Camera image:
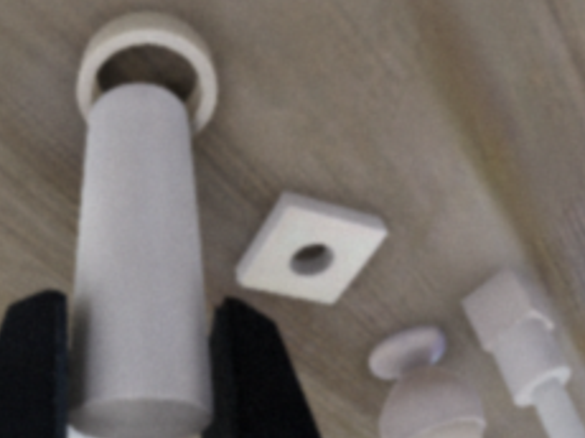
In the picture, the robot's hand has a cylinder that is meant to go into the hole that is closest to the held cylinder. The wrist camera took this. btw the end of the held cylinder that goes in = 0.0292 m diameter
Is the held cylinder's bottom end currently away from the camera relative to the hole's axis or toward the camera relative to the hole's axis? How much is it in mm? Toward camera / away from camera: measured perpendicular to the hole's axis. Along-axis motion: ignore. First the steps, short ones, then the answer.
Leading end at [138, 122], hole at [147, 95]
Gap along the axis ≈ 2.5 mm
Pushed straight in, it lands at [138, 118]
Its miss has a component of 22.5 px away from the camera
Scale that way ≈ 2.94 px/mm
Offset = 22.5 / 2.94 = 7.7 mm
Final answer: away, 7.7 mm
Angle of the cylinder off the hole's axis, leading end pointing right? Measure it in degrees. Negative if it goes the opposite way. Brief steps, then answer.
Leading end at [138, 122]
50 mm back along its center line: [139, 262]
If it were straight, that would be at [136, 239]
The difference has a component of 3.8 px right
At about 4.36 px/mm, that's 3.8 / 4.36 = 0.9 mm
Its back end leans asin(0.9 / 50) = 1° that way, so its leading end points left
Final answer: -1
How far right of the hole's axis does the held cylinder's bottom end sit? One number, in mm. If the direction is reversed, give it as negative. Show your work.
Leading end at [138, 122], hole at [147, 95]
Gap along the axis ≈ 2.5 mm
Pushed straight in, it lands at [138, 118]
Its miss has a component of 8.5 px left
Scale that way ≈ 3.39 px/mm
Offset = 8.5 / 3.39 = 2.5 mm
Final answer: -2.5
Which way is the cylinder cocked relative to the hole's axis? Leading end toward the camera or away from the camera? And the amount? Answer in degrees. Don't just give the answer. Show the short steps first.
If it were straight, the cylinder would be seen about 32° from end-on
It's seen about 41° from end-on
Its back end leans 41 - 32 = 9° away from the camera, so its leading end points toward the camera
Final answer: toward, 9 deg
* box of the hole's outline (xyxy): [90, 44, 203, 142]
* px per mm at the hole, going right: 3.4
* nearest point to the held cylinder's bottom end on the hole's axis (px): [147, 99]
